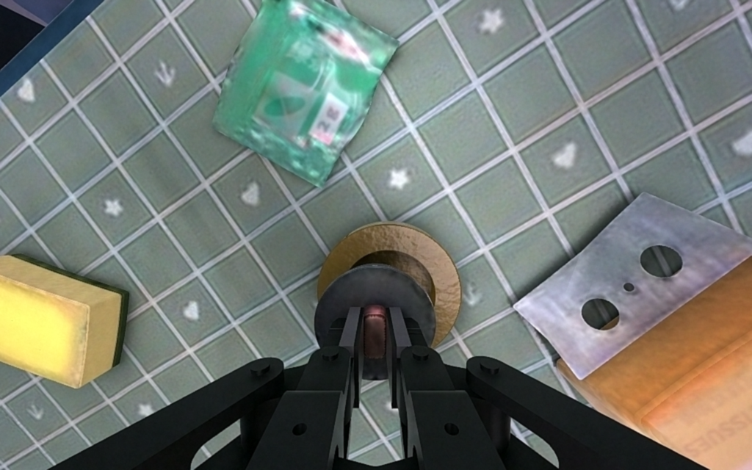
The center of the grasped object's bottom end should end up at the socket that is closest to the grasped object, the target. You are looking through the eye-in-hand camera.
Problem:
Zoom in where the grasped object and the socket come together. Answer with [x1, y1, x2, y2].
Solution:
[290, 210, 500, 420]
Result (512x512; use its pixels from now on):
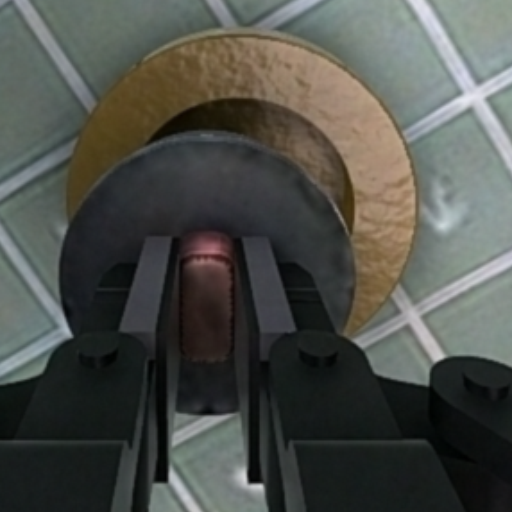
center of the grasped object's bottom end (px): x=207, y=244
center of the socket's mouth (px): x=239, y=209
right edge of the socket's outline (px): x=354, y=221
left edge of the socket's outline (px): x=126, y=198
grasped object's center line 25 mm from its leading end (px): x=206, y=305
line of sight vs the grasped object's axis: 26°
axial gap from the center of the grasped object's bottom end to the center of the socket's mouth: 24 mm
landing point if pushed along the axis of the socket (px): x=213, y=205
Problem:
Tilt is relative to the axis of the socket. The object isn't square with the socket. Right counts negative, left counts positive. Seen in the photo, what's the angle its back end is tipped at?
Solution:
-4°
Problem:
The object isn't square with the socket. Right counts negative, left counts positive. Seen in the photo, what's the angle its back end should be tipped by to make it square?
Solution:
4°
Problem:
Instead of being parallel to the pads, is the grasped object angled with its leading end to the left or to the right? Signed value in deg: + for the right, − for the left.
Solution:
0
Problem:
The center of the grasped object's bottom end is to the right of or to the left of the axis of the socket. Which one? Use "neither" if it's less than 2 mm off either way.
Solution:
left
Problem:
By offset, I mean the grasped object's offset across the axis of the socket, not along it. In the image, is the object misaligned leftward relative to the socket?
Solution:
Yes
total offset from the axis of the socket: 7 mm
